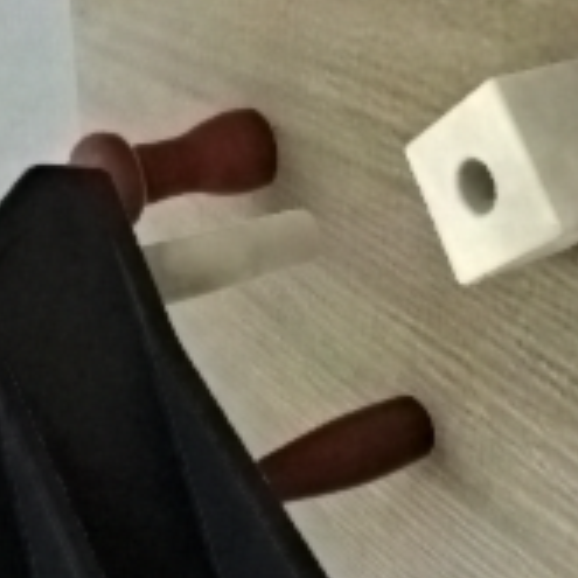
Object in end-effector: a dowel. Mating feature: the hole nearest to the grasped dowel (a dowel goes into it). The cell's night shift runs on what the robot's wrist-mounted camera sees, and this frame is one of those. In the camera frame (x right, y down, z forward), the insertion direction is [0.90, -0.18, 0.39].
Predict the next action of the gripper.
Swing the dowel's back end 14 degrees away from the camera, pivoting on its leading end. Then guide it straight in.
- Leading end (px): [302, 236]
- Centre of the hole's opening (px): [474, 187]
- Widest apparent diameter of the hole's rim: 59 px
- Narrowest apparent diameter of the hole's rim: 37 px
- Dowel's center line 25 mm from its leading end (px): [180, 269]
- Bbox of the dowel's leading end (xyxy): [282, 208, 323, 264]
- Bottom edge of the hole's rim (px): [482, 216]
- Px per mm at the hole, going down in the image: 5.8
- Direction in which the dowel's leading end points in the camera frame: [0.79, -0.12, 0.60]
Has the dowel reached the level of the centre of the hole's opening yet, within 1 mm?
No
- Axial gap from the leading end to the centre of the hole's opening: 36.1 mm
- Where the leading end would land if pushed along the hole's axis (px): [473, 187]
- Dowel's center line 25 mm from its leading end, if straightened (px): [159, 275]
